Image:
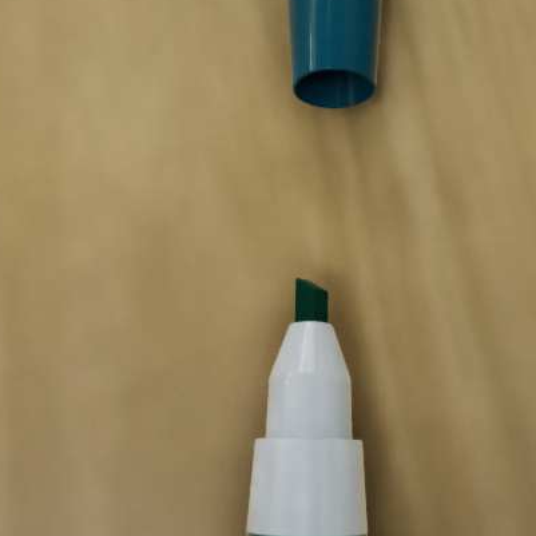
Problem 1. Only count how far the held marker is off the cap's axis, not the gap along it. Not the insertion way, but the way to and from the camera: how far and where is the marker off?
3.5 mm too close to the camera
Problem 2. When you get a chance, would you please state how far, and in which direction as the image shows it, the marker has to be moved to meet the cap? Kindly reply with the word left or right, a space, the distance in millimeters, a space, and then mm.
right 4.0 mm
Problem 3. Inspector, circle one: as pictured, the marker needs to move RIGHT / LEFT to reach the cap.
Right
